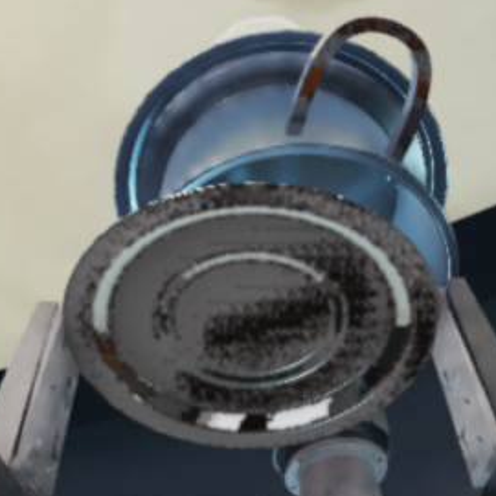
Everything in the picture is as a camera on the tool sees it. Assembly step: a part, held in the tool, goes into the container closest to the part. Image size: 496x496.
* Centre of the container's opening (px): (299, 297)
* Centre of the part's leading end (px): (251, 319)
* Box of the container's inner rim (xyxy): [146, 157, 446, 402]
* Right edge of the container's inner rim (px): (447, 279)
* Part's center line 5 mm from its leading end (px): (251, 337)
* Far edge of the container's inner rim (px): (305, 402)
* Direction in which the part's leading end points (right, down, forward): [-0.04, -0.48, 0.87]
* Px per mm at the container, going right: 4.8
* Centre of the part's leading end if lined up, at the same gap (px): (301, 314)
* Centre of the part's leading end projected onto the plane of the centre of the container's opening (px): (250, 302)
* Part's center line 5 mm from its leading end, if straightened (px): (252, 335)
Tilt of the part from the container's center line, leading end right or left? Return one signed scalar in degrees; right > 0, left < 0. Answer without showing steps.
1
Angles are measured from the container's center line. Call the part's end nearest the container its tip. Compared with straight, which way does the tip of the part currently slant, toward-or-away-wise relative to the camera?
Toward the camera
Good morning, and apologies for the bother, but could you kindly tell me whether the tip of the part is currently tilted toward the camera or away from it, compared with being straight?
Toward
